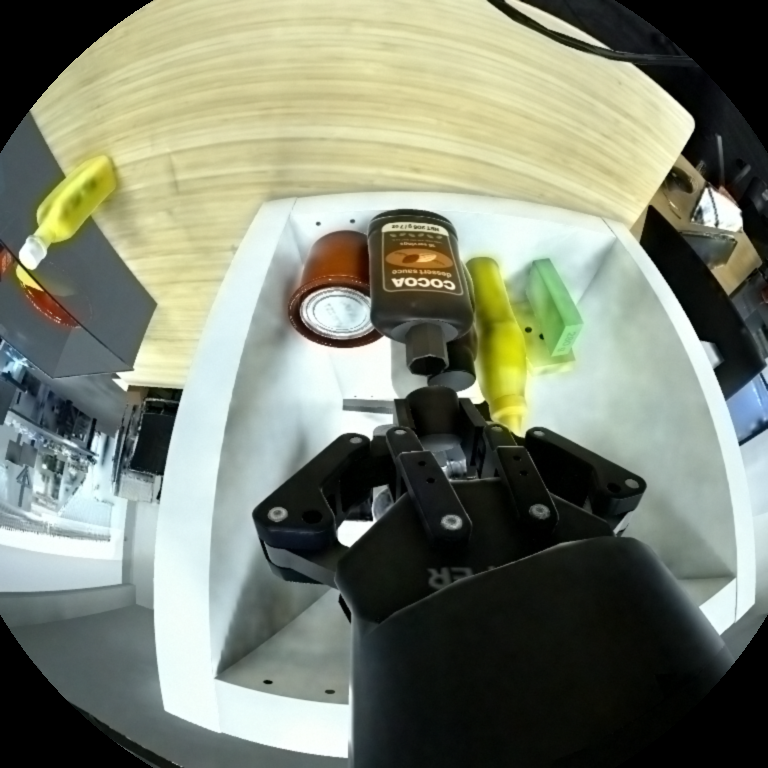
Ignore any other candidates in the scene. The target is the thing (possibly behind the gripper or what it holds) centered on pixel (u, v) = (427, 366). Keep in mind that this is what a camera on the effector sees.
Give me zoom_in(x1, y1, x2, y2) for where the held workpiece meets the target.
zoom_in(360, 330, 530, 500)
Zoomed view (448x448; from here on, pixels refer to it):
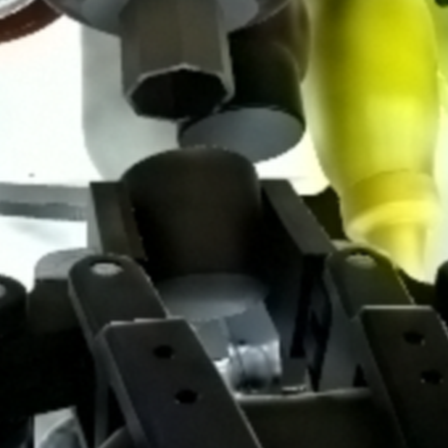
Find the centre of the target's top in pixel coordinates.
[178, 95]
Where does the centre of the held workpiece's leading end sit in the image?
[187, 182]
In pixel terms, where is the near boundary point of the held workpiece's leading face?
[184, 145]
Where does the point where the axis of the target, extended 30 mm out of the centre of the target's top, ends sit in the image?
[189, 219]
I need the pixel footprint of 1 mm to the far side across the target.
2.3
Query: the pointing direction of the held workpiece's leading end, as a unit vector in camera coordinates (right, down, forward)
[-0.02, -0.85, 0.52]
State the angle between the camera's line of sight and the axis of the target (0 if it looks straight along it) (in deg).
59°
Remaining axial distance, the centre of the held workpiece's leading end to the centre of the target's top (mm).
21.4 mm
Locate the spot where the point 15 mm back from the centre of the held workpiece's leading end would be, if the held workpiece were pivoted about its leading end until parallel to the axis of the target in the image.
[192, 248]
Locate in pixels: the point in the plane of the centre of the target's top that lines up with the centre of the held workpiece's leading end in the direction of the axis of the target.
[179, 95]
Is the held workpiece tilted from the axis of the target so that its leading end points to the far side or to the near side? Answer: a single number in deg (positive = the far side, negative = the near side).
3
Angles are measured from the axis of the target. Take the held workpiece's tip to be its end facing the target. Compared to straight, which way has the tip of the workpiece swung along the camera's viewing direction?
Away from the camera
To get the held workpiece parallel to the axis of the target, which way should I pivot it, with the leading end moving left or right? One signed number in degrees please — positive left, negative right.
-1
